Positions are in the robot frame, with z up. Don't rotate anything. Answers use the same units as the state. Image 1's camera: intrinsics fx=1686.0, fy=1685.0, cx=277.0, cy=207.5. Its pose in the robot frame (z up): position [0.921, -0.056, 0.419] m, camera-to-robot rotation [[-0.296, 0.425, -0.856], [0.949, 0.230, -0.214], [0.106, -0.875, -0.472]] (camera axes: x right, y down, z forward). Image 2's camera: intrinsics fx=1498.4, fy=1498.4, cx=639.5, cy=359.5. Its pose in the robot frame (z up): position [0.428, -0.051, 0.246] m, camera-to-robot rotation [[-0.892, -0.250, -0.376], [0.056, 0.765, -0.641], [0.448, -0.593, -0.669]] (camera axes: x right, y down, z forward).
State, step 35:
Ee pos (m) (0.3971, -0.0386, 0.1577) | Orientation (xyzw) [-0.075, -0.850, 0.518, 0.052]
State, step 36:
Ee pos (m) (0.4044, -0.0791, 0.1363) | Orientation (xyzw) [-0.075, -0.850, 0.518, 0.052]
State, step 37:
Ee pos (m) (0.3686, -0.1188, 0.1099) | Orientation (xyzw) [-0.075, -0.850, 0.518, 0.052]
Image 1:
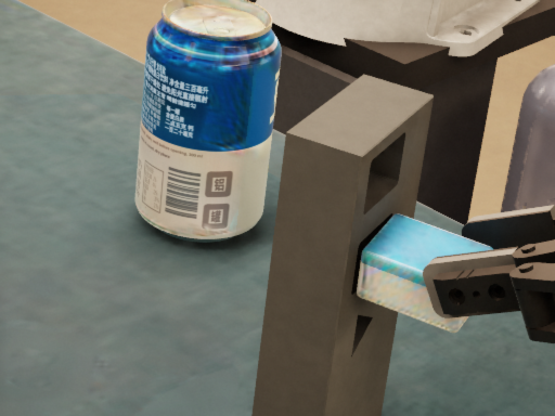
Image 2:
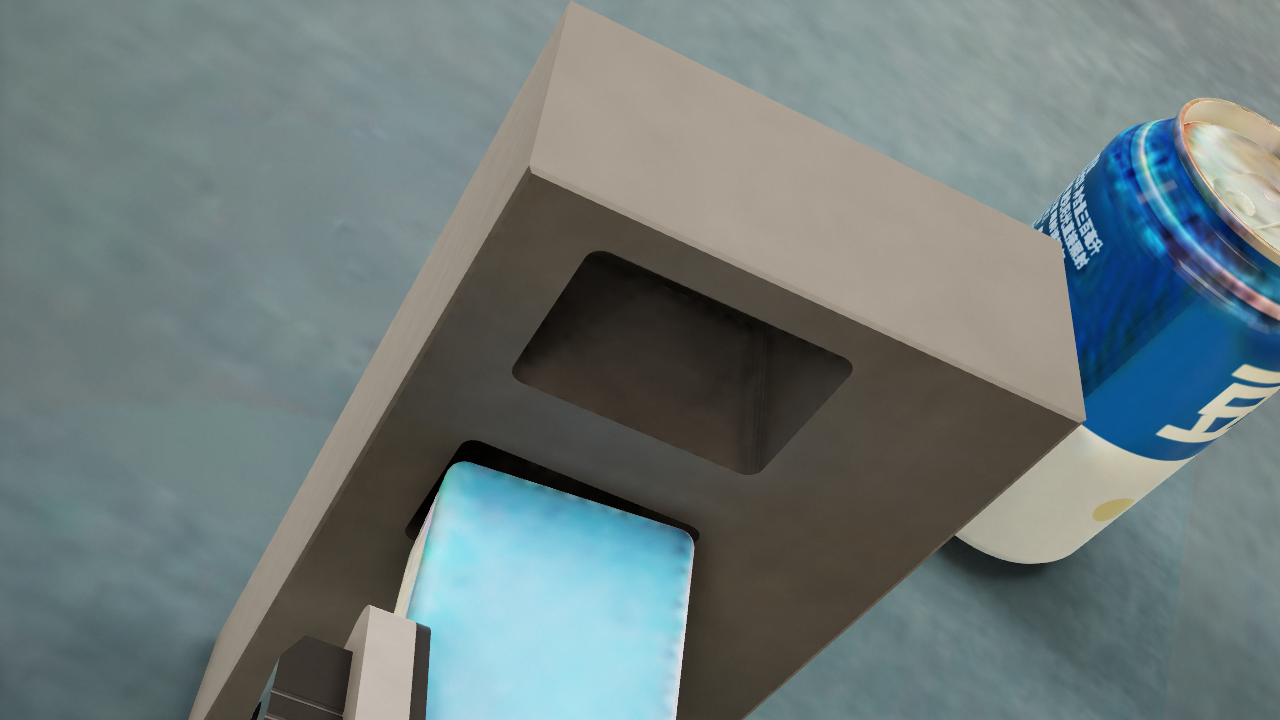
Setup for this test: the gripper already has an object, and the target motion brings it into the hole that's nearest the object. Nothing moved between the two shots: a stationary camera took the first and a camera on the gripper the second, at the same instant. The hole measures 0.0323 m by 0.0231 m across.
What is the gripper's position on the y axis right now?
-0.1188 m
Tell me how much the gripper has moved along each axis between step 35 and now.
(-0.0285, -0.0802, -0.0478)
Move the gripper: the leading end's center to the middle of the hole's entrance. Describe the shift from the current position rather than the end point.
(0.0000, -0.0009, -0.0002)
